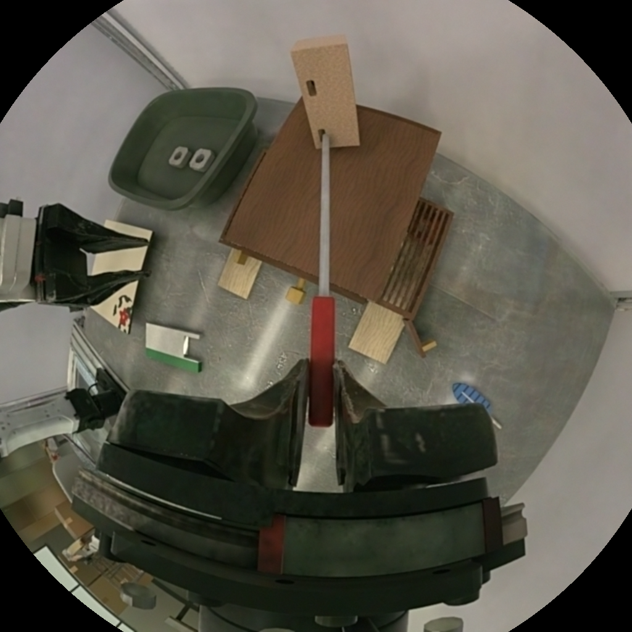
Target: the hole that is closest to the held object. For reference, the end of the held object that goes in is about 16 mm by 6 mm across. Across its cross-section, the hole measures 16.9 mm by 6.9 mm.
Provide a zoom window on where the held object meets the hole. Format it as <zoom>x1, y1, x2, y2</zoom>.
<zoom>280, 90, 380, 190</zoom>
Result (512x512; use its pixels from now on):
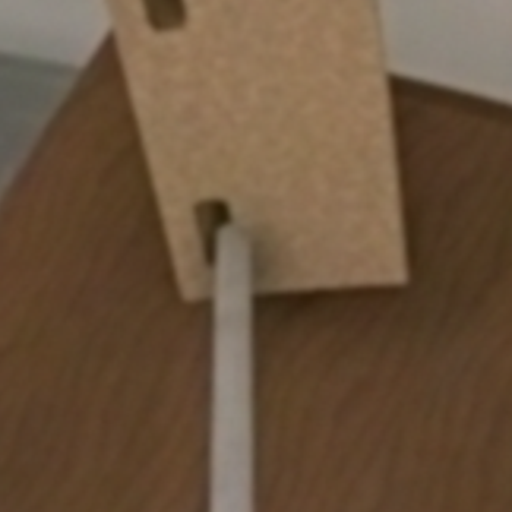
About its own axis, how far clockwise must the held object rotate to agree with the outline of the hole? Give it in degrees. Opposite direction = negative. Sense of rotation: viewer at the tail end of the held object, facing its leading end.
-9
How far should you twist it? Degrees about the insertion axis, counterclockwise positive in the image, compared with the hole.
+9
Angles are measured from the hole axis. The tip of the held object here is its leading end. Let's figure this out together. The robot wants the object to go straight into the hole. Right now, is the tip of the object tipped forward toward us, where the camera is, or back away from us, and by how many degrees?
Forward toward us, 2 degrees.
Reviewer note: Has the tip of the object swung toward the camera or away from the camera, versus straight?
The tip has swung 2° toward the camera.
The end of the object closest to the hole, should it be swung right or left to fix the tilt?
It should be swung right.
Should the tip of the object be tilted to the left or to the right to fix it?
The tip should be tilted to the right.
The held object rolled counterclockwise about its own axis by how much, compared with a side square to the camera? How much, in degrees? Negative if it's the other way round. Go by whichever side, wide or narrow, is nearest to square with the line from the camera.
1
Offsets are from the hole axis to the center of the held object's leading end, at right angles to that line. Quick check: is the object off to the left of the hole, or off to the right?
It's off to the right.
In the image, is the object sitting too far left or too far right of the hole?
Right
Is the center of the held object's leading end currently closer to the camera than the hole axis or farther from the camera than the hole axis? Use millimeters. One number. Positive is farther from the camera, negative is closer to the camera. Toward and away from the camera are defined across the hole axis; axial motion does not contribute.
2.0
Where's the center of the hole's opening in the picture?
(216, 233)
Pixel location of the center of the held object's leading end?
(233, 256)
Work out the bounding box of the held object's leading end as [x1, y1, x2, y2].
[217, 223, 249, 287]
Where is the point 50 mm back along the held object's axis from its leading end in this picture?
(232, 419)
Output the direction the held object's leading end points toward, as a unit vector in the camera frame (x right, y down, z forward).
[0.03, -0.96, 0.27]
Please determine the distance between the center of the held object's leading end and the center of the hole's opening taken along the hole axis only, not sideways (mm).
5.1 mm
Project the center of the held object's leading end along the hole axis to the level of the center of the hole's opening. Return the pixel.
(234, 242)
